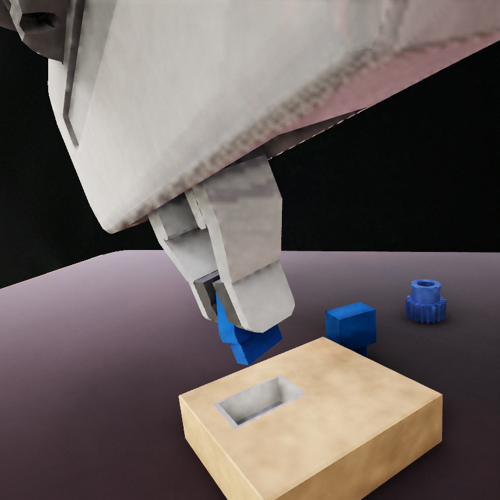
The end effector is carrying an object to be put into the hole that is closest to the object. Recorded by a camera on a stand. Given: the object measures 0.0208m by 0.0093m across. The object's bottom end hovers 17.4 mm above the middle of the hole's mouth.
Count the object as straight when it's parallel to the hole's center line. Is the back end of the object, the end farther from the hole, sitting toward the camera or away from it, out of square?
Away from it
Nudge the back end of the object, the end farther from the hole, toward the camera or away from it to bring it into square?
Toward the camera
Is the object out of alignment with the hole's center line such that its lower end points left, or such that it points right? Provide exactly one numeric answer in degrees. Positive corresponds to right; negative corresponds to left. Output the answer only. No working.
15.2
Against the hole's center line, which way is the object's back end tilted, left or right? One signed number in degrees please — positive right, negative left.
-15.2
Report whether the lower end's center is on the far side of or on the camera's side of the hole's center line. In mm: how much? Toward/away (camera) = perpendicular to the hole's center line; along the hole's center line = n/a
far side, 1.9 mm
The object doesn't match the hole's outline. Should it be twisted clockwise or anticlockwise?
clockwise
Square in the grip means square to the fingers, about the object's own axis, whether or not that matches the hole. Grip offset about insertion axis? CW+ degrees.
-12.4°
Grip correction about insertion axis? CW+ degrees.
+12.4°
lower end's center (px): (260, 350)
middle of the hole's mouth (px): (259, 399)
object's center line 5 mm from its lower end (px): (255, 337)
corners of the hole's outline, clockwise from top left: (217, 403), (278, 377), (301, 394), (238, 425)
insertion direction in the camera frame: [0.10, 0.97, 0.22]
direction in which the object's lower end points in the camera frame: [0.36, 0.92, 0.13]
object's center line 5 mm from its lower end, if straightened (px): (259, 337)
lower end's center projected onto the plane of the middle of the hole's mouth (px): (265, 395)
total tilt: 16.0°
